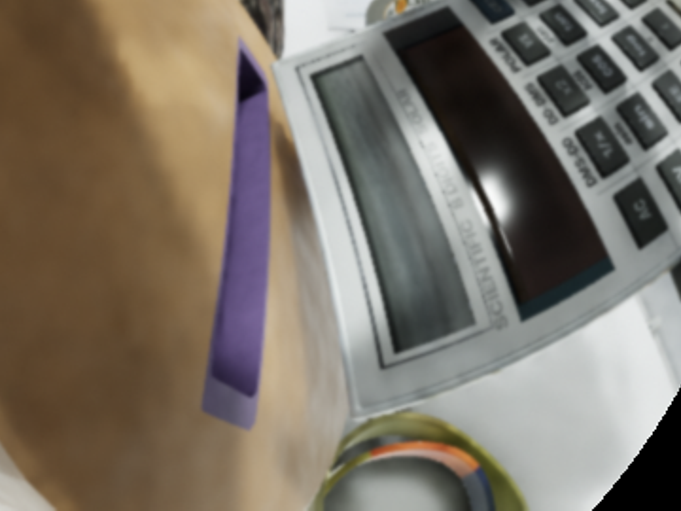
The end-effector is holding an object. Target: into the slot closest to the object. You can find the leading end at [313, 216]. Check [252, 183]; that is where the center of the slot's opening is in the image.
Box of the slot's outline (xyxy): [208, 46, 267, 402]
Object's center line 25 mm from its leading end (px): [447, 167]
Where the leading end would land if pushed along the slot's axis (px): [274, 229]
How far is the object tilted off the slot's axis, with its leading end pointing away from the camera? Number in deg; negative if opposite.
-14
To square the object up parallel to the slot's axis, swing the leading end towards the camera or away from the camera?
Away
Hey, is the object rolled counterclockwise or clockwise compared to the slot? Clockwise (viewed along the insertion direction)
Counterclockwise
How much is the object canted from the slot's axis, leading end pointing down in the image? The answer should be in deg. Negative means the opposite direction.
-2
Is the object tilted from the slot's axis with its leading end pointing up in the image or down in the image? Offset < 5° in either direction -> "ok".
ok
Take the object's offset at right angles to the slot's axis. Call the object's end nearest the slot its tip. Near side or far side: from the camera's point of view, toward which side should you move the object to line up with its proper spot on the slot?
Near side
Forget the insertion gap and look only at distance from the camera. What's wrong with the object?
Too far from the camera.
